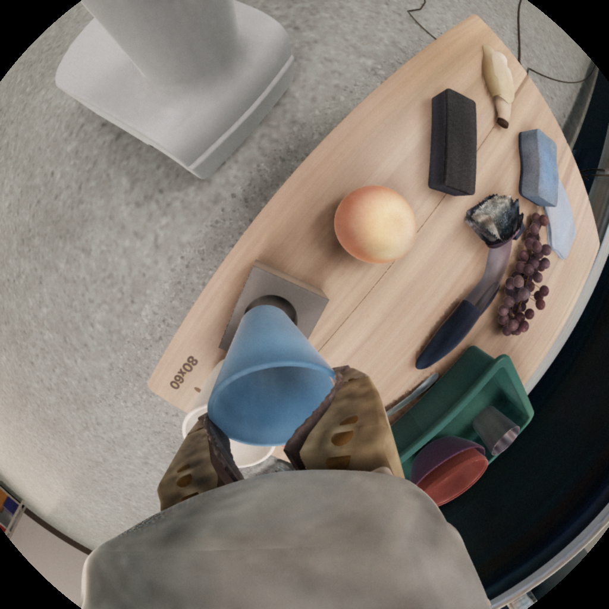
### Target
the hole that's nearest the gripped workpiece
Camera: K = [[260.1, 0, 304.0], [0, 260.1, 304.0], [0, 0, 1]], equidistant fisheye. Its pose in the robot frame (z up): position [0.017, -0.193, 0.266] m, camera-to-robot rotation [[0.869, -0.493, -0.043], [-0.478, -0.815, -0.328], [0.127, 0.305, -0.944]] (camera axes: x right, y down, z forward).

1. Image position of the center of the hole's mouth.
(270, 321)

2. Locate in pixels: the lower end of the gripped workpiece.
(264, 324)

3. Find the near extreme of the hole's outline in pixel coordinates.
(271, 294)

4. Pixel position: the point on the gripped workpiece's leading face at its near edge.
(265, 304)

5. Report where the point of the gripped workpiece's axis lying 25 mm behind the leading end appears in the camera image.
(267, 343)

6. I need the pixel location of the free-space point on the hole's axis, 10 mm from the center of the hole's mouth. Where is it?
(270, 325)

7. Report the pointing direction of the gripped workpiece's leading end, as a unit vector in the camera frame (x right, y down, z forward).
[-0.21, -0.51, 0.84]

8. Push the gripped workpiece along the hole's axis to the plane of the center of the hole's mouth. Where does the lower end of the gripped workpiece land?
(265, 317)

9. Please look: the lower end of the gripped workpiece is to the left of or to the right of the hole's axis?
left

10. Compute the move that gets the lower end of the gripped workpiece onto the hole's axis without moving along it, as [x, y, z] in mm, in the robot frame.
[2.3, -5.8, 0.0]

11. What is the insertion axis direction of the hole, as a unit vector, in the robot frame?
[0.00, 0.00, -1.00]

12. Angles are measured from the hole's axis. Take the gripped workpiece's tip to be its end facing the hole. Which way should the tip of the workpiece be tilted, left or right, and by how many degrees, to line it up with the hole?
Right, 5.9 degrees

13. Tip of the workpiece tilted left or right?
Left

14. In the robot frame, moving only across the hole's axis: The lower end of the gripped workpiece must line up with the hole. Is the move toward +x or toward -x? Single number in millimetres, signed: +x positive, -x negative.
2

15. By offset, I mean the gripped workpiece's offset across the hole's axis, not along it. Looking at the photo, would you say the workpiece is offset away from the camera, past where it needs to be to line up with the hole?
No

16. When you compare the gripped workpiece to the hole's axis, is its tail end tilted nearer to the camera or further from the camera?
further

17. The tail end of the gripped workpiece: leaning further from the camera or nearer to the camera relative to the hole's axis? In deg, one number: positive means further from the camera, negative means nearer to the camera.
12.7
